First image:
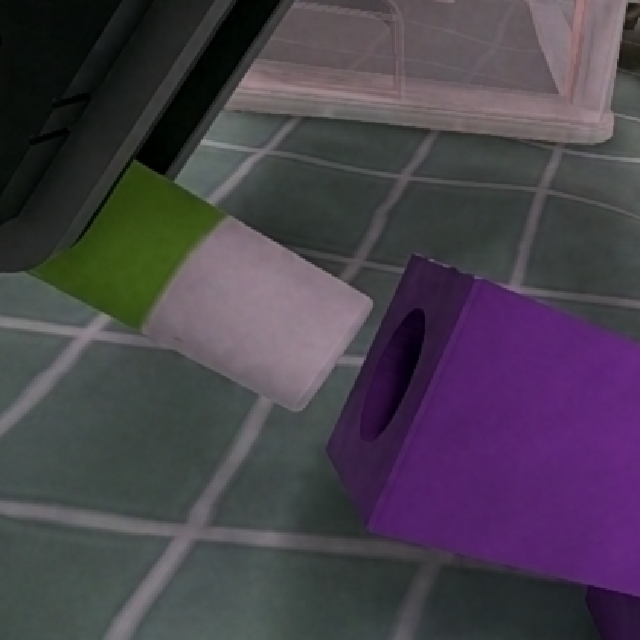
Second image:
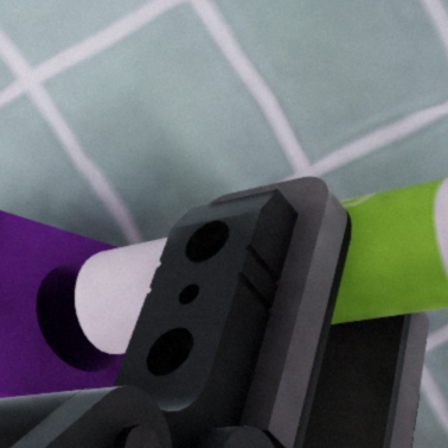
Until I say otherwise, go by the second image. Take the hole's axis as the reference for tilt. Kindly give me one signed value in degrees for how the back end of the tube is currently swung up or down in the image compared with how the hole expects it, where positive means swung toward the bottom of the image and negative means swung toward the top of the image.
+14°
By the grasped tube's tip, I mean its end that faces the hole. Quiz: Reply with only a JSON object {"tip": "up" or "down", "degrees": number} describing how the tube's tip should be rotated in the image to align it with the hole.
{"tip": "down", "degrees": 14}
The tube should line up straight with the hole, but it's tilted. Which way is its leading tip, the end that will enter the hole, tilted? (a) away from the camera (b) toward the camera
b
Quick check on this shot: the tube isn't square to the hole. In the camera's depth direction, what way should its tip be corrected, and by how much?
Away from the camera, 3°
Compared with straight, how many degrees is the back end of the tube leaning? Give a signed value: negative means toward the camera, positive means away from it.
+3°
